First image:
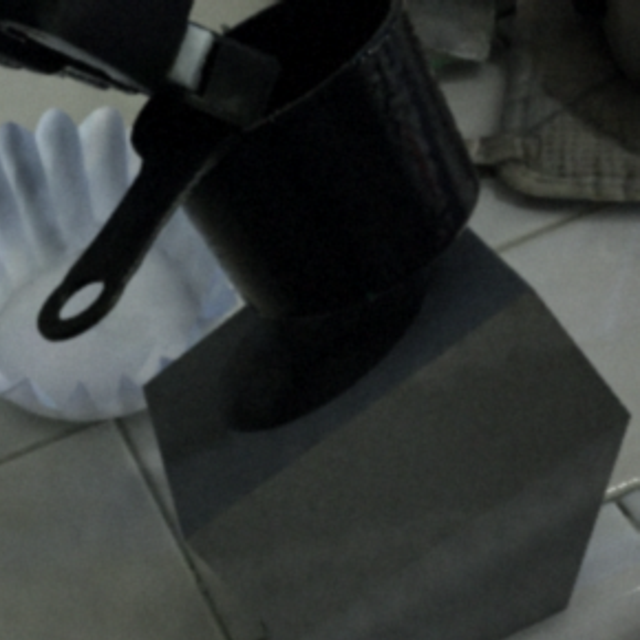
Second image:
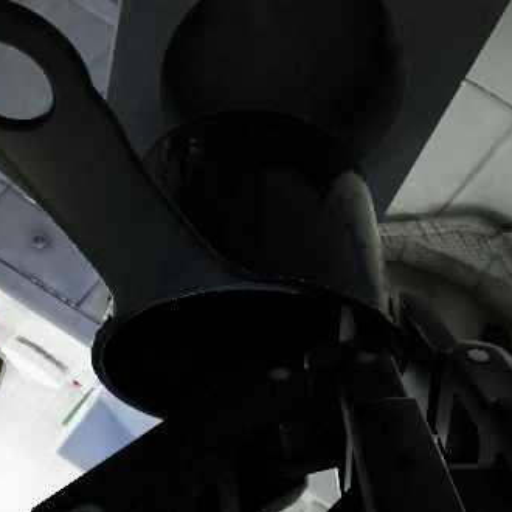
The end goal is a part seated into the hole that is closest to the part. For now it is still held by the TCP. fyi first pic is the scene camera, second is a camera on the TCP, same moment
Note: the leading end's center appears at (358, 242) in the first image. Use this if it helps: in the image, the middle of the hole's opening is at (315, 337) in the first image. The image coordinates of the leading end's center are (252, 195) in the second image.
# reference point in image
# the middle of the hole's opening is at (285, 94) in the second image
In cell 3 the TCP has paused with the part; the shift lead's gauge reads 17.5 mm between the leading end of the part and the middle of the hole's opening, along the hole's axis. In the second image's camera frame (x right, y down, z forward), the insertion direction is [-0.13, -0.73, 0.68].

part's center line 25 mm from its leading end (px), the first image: (319, 171)
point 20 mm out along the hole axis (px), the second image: (295, 132)
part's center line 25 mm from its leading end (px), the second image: (251, 260)
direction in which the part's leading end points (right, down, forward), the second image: [-0.02, -0.81, 0.59]
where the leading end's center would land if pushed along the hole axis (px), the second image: (246, 161)
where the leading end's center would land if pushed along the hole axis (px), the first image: (394, 286)

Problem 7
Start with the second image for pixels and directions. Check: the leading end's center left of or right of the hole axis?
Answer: left

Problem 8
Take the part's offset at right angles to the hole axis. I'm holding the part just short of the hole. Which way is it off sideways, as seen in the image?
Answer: Left.

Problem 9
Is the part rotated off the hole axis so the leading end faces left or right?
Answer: right

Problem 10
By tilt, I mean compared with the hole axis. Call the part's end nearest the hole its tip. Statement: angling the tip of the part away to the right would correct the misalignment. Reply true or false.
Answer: false

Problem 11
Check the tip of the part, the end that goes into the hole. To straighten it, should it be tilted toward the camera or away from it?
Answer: Away from it

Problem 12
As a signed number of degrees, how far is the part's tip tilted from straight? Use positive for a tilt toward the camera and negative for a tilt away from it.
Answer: +6°

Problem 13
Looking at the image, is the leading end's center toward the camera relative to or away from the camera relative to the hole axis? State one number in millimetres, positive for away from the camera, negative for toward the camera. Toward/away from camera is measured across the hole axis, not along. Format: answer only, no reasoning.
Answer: 21

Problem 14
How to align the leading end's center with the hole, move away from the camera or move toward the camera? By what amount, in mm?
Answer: 21 mm toward
